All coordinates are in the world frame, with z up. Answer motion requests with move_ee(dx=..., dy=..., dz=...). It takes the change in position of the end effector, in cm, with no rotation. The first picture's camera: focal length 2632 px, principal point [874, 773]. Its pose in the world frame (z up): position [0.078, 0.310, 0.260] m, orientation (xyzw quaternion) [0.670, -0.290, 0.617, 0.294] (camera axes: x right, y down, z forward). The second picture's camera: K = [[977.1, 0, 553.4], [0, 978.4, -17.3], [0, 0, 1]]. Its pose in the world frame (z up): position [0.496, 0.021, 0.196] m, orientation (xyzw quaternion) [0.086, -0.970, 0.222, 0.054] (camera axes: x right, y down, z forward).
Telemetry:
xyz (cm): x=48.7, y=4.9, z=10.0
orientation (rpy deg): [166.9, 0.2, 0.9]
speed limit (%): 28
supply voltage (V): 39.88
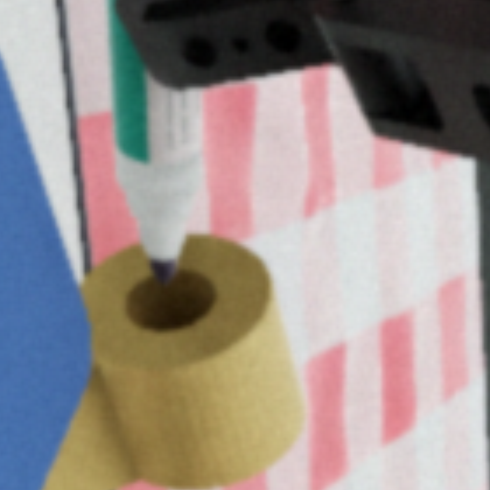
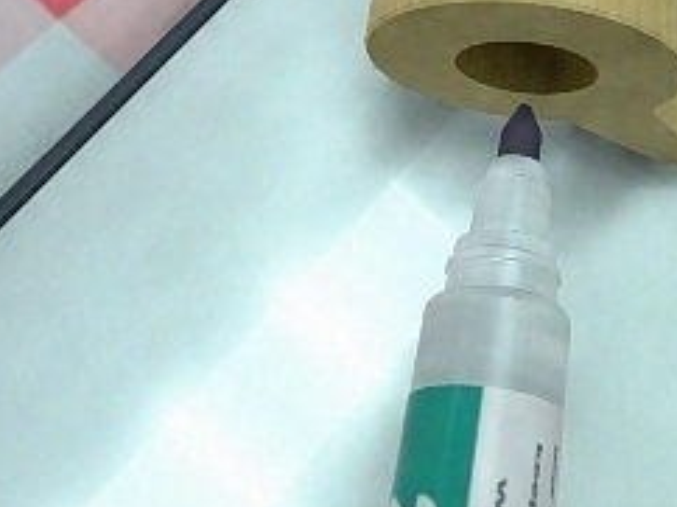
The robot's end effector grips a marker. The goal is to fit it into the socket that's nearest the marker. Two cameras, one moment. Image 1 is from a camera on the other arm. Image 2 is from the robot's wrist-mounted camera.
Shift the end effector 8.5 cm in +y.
move_ee(dx=0.0, dy=8.5, dz=0.0)
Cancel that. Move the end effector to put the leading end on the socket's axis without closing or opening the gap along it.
move_ee(dx=0.0, dy=0.0, dz=0.0)
